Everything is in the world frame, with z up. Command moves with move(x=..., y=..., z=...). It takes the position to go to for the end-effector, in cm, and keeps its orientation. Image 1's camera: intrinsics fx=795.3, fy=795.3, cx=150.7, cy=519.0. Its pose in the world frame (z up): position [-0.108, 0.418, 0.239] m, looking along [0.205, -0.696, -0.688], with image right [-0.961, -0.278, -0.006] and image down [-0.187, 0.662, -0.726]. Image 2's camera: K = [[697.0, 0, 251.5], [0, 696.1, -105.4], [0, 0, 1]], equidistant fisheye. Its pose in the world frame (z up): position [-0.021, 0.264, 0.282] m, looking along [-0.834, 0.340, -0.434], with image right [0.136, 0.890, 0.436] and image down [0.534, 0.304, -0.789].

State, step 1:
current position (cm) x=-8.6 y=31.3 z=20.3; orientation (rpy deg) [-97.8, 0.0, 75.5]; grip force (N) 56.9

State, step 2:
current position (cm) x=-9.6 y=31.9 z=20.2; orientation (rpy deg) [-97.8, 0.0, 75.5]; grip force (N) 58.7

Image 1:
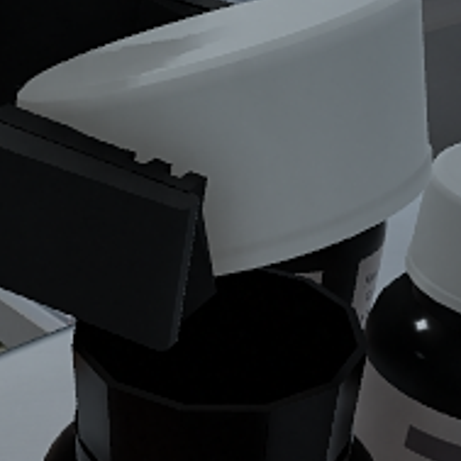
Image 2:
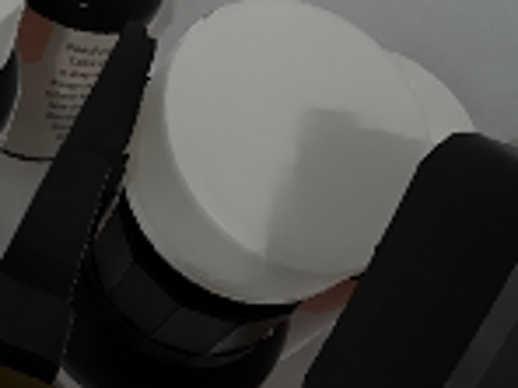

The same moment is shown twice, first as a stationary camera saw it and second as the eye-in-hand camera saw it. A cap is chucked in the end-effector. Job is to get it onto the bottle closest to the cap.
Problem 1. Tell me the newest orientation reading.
[-97.8, 0.0, 75.5]
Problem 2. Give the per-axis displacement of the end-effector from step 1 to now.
x=-1.0 y=0.6 z=-0.1
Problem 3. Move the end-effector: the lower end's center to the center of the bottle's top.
move(x=-9.5, y=32.0, z=18.5)
